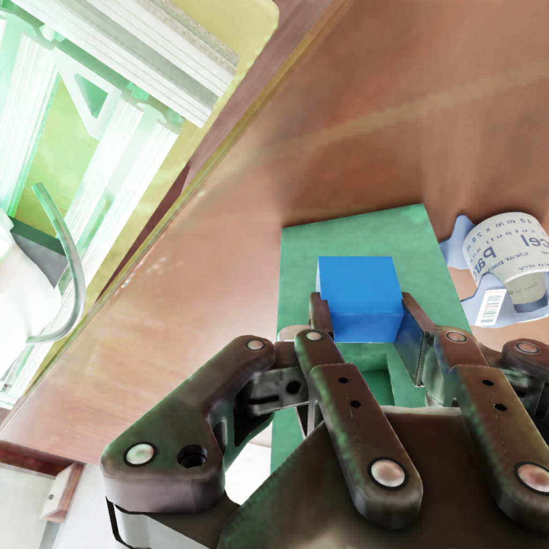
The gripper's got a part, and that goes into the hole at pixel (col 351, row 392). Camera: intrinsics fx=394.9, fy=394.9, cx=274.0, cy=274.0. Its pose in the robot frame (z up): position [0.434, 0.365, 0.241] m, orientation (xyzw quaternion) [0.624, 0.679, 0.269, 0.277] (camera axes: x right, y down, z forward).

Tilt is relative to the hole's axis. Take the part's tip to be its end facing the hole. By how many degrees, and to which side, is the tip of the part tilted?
14° to the left
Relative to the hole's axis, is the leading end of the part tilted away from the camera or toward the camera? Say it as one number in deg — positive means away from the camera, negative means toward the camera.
1
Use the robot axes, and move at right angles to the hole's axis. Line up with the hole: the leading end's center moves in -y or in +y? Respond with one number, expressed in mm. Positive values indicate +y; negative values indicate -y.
-5
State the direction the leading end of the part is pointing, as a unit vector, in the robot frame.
[1.00, 0.08, 0.01]
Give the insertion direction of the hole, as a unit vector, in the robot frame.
[0.95, 0.32, 0.00]
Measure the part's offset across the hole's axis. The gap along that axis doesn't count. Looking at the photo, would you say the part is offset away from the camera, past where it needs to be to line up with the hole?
Yes
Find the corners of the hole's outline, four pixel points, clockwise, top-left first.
(309, 361), (386, 353), (400, 429), (311, 435)
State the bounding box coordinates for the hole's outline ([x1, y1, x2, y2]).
[309, 353, 400, 435]
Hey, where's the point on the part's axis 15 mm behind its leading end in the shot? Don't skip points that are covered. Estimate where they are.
(356, 296)
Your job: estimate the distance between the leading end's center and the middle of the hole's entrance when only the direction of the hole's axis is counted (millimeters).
23
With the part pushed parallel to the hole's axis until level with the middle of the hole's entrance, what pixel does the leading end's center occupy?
(358, 347)
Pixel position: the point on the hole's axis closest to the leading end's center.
(344, 365)
